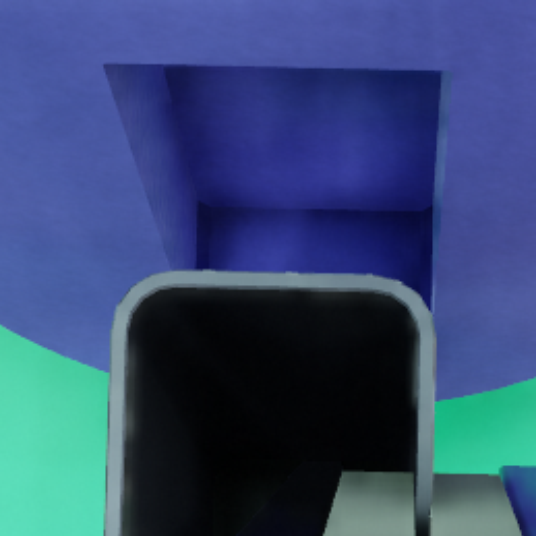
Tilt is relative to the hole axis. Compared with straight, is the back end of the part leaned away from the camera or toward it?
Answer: Away from the camera
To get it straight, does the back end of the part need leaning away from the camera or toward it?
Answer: Toward the camera
